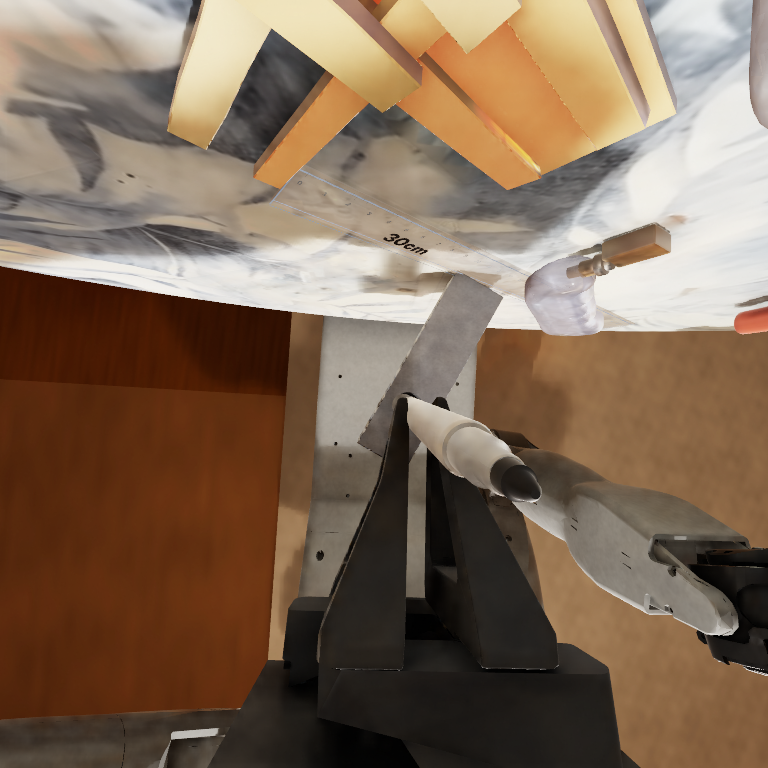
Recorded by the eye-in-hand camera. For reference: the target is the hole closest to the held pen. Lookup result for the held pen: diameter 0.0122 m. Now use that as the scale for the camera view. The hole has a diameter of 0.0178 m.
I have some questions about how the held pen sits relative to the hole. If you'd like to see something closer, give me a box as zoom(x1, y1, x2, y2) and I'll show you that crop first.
zoom(370, 360, 470, 460)
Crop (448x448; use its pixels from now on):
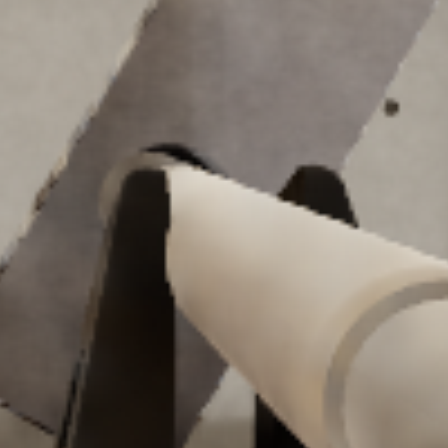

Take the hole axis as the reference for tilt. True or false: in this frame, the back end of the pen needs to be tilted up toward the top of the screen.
True

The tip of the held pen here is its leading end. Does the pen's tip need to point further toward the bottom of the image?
Yes

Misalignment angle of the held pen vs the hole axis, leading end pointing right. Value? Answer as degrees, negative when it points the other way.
-1

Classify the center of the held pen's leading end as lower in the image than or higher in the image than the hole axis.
Higher

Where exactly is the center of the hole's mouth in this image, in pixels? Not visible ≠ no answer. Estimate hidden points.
(169, 213)

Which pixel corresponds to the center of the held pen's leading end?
(146, 201)

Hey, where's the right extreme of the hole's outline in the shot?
(239, 213)

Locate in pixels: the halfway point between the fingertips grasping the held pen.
(220, 184)

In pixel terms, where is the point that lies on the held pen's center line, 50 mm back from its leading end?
(209, 244)

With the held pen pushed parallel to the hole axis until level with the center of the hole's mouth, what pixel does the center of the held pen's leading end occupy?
(139, 198)

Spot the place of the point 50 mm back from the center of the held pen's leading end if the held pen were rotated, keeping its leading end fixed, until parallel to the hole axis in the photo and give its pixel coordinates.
(198, 221)
